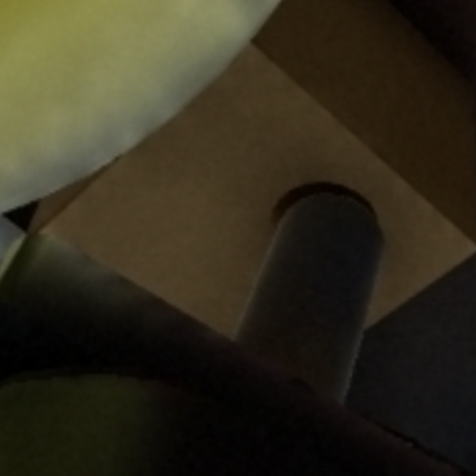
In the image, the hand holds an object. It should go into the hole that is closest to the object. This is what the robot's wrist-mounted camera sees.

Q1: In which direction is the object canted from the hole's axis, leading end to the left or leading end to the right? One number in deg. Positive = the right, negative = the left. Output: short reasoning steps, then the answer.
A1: Leading end at (333, 237)
20 mm back along its center line: (296, 344)
If it were straight, that would be at (322, 351)
The difference has a component of 26.4 px to the left
At about 9.57 px/mm, that's 26.4 / 9.57 = 2.8 mm
Its tail end leans asin(2.8 / 20) = 8° that way, so its leading end points to the right
Answer: 8
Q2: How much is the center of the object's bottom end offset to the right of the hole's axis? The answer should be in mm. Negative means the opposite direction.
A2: 1.1
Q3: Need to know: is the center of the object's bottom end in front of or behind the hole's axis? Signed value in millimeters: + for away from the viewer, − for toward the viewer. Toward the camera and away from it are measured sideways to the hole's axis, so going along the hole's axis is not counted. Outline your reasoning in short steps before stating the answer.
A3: Leading end at (333, 237), hole at (324, 227)
Gap along the axis ≈ 7.6 mm
Pushed straight in, it lands at (336, 200)
Its miss has a component of 28.8 px toward the viewer
Scale that way ≈ 6.55 px/mm
Offset = 28.8 / 6.55 = 4.4 mm
Answer: -4.4
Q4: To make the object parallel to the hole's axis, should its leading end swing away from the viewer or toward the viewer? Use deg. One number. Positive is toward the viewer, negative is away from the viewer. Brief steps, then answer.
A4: If it were straight, the object would be seen about 37° from end-on
It's seen about 36° from end-on
Its tail end leans 37 - 36 = 1° toward the viewer, so its leading end points away from the viewer
Answer: 1
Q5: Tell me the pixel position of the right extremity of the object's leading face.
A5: (386, 247)
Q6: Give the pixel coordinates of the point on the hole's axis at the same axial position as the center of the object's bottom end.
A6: (320, 265)
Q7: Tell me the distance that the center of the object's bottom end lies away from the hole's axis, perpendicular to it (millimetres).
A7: 4.5
